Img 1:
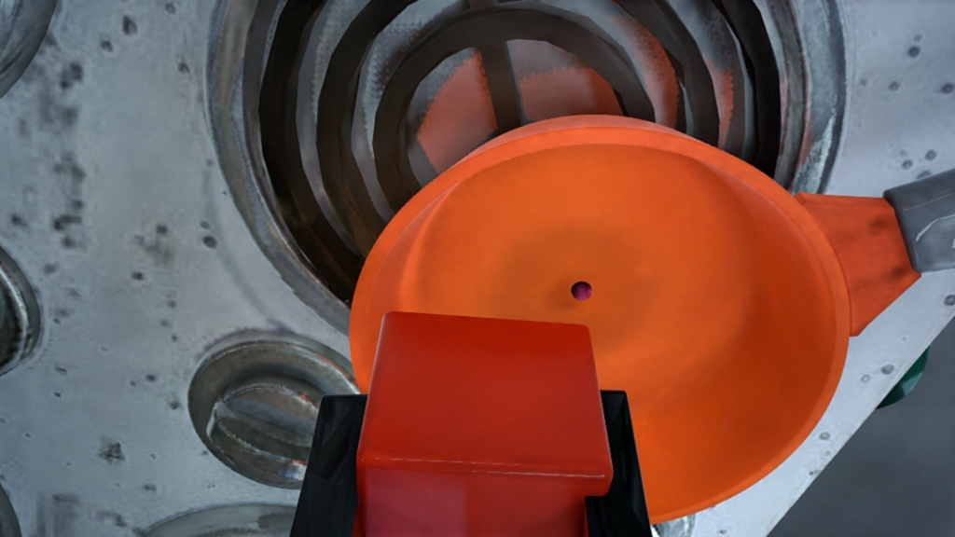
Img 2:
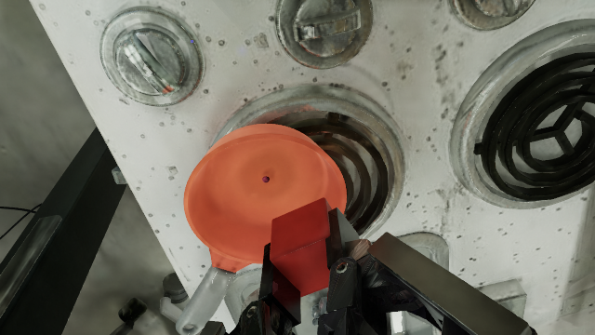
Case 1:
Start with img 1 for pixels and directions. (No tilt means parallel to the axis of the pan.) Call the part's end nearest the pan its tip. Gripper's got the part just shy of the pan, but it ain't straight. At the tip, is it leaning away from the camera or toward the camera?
Toward
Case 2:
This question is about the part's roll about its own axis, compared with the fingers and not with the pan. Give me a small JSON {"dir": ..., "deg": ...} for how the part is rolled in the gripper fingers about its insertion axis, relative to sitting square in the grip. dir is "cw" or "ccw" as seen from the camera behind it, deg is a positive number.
{"dir": "cw", "deg": 7}
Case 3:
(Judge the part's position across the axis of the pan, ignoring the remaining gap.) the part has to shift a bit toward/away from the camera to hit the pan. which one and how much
away, 11 mm
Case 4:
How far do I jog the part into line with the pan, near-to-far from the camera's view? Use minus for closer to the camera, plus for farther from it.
+11 mm
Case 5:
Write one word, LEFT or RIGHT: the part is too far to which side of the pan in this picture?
LEFT
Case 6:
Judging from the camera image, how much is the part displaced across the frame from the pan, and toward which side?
19 mm toward the left
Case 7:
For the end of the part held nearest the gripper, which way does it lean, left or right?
right
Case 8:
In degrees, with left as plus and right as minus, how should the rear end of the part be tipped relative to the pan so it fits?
+4°
